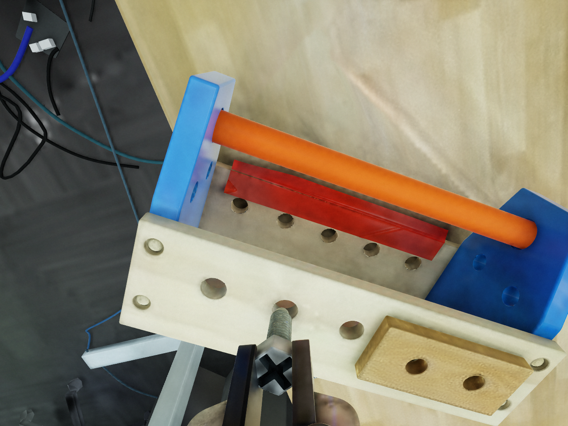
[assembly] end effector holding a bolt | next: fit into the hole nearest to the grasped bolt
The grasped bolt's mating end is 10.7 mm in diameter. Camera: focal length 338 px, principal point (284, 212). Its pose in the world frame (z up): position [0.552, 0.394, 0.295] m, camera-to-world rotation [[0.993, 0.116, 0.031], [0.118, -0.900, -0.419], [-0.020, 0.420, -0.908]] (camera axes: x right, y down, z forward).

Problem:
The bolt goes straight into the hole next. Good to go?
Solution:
Not yet. Tilt the bolt's rear end 17° to the far side, pivoting on its leading end. Shift the bolt 1.8 mm right and 4.5 mm to the far side. Then push it straight in.
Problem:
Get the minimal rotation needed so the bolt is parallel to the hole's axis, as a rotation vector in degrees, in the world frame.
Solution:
[17, 3, 0]
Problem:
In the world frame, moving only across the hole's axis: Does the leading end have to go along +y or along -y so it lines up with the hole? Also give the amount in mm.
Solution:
-y, 4.3 mm
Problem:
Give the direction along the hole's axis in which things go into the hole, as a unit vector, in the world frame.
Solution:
[0.00, 0.00, -1.00]
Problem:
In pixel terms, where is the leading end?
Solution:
(281, 313)
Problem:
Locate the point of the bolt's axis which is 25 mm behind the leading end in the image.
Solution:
(279, 337)
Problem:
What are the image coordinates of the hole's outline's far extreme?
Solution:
(284, 320)
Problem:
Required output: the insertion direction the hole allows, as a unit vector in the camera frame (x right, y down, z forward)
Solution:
[0.02, -0.42, 0.91]
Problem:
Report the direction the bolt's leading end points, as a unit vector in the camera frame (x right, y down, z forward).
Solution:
[0.04, -0.13, 0.99]
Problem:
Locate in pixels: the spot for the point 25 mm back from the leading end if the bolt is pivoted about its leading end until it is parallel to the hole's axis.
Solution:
(280, 351)
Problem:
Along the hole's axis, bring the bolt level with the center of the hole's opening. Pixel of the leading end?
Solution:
(282, 304)
